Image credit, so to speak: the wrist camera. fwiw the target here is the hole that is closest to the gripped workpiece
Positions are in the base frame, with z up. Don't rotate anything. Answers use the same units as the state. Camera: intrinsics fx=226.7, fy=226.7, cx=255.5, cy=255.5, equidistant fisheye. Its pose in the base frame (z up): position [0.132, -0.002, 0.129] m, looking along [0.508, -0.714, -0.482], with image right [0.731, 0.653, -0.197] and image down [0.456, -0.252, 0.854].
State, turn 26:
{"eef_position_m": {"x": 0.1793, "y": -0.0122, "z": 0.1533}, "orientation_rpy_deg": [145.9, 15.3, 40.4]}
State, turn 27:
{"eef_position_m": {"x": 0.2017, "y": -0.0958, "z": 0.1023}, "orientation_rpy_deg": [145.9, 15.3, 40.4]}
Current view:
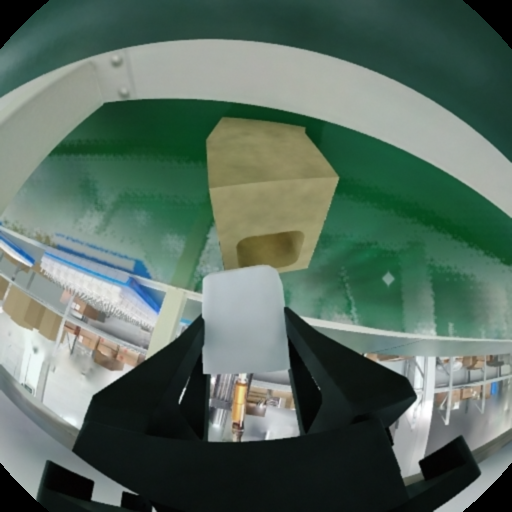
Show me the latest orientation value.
[145.9, 15.3, 40.4]

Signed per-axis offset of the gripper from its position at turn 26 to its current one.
{"x": 0.0224, "y": -0.0836, "z": -0.0510}

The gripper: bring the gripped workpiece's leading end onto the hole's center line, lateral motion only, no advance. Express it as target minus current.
{"x": 0.0144, "y": 0.0086, "z": -0.0065}
